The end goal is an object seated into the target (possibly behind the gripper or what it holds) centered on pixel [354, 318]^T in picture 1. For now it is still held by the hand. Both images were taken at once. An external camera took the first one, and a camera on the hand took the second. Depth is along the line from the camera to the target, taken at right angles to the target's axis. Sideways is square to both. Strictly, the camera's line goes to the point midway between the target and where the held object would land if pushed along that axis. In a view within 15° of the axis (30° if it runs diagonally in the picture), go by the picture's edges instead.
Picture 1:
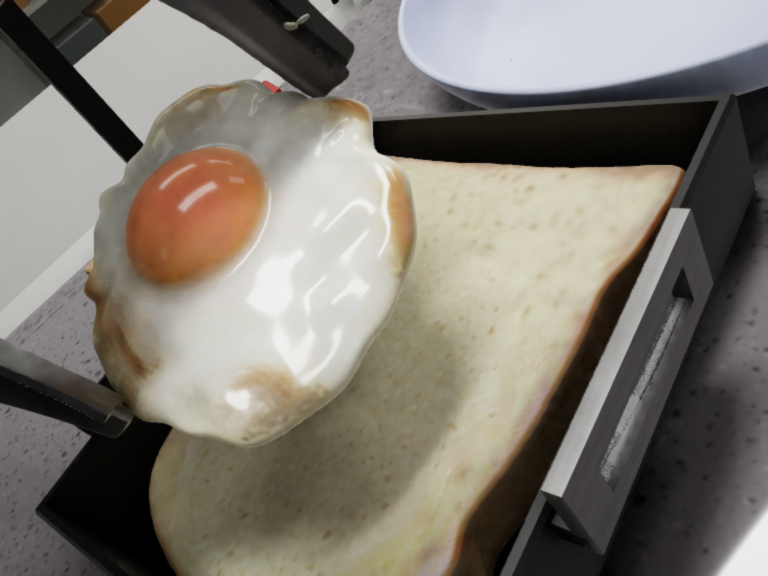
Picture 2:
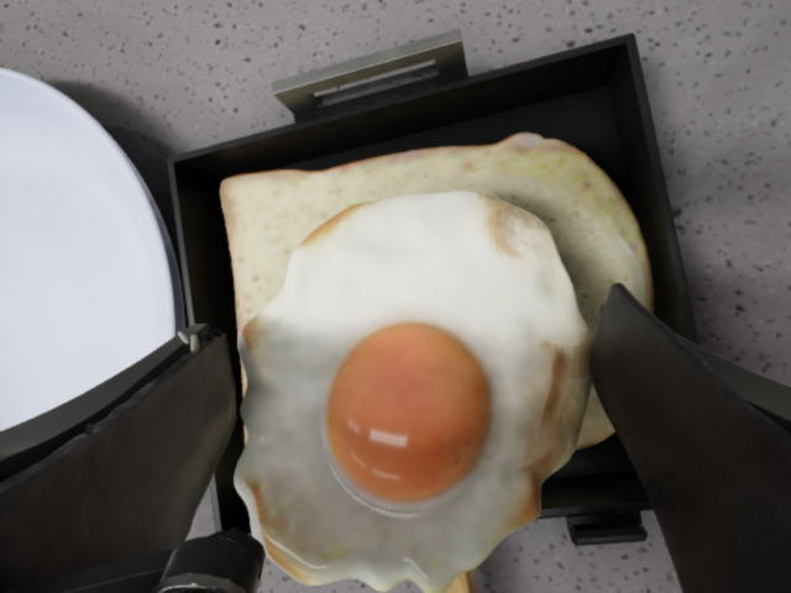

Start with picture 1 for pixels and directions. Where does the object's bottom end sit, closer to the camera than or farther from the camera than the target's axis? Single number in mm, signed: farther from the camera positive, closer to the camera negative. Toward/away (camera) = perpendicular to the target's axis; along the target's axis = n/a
16
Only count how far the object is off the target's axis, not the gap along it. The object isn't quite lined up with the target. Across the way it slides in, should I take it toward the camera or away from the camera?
toward
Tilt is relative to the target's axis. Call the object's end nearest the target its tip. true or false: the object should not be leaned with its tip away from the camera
true
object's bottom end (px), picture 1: [235, 247]
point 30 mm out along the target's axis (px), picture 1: [287, 238]
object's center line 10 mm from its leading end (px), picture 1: [211, 225]
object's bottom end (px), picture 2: [413, 375]
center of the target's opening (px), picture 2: [410, 306]
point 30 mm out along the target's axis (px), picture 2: [387, 303]
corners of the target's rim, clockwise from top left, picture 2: [172, 161], [627, 41], [722, 495], [221, 537]
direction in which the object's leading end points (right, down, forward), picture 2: [0.11, 0.26, 0.96]
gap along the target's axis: 28 mm
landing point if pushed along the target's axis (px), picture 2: [430, 365]
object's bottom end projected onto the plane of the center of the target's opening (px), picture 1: [299, 317]
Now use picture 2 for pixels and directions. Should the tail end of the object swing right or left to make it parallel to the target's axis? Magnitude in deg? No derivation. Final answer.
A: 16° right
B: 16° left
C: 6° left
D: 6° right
C
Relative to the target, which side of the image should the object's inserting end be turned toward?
Right
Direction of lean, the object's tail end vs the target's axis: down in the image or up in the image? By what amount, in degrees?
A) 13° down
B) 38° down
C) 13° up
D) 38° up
C
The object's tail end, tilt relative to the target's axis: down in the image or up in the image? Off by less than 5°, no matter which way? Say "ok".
up
